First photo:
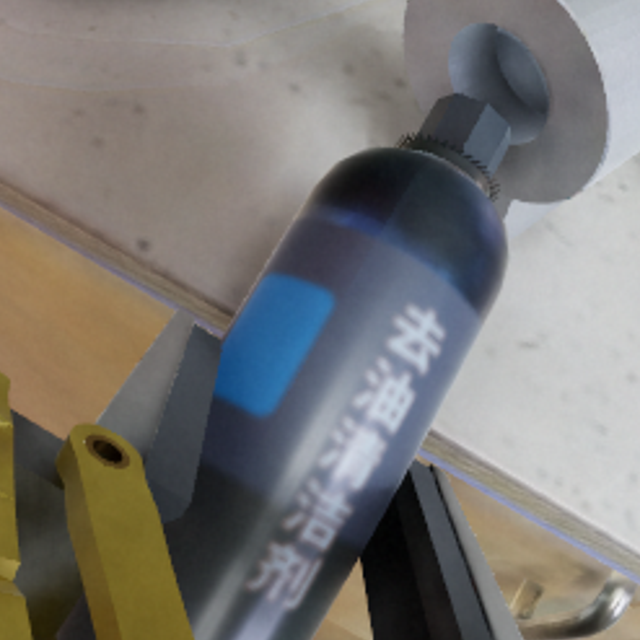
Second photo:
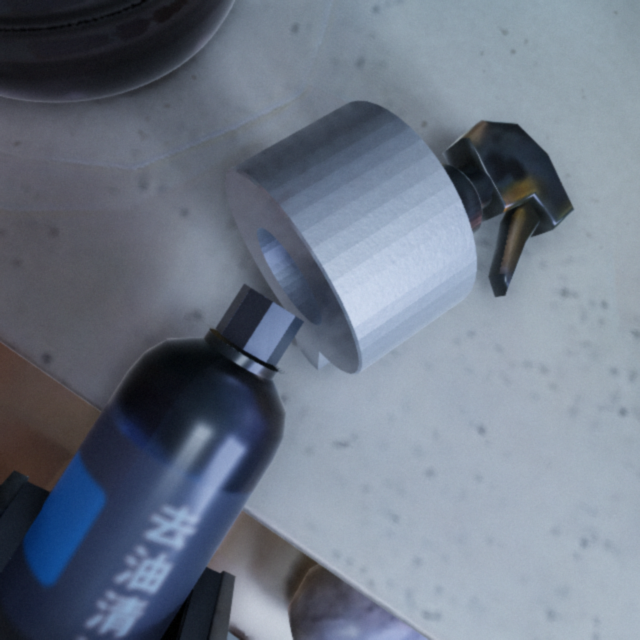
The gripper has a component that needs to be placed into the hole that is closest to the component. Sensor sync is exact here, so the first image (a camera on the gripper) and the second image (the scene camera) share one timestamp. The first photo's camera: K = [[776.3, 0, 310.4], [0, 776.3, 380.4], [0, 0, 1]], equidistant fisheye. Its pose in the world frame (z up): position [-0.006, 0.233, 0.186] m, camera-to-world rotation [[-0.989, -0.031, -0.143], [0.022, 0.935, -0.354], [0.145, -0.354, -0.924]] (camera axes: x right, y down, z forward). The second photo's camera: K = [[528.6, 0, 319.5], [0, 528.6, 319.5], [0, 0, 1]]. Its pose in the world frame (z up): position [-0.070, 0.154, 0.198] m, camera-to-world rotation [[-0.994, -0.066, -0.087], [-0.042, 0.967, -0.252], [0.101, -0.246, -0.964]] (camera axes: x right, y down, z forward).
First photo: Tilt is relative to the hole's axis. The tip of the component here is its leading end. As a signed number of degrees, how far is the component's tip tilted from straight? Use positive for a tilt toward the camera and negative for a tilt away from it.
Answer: +5°

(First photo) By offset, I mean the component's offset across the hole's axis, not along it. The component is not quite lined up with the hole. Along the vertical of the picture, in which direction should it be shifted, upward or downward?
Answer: Upward

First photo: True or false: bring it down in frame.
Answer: False

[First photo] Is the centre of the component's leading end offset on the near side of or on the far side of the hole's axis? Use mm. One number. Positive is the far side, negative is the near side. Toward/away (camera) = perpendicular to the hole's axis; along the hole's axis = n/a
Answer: 8

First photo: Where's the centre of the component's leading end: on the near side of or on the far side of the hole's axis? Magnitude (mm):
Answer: far side, 8 mm
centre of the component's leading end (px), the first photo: [474, 121]
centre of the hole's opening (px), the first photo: [496, 84]
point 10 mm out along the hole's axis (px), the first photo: [469, 98]
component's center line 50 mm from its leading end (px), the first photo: [379, 288]
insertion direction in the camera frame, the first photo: [0.77, -0.55, 0.33]
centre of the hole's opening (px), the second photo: [288, 277]
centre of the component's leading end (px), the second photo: [274, 302]
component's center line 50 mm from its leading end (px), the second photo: [182, 445]
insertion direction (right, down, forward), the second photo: [0.81, -0.54, 0.22]
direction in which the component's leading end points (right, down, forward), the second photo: [0.54, -0.84, 0.02]
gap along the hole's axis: 6 mm
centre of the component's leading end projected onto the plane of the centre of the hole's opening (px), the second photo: [290, 292]
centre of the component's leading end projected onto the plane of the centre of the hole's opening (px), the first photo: [489, 112]

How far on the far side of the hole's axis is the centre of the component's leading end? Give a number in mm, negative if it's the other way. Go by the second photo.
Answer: 8

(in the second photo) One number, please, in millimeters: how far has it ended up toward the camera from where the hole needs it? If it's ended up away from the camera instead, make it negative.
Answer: -8 mm

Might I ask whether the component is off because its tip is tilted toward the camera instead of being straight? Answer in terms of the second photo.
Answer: Yes
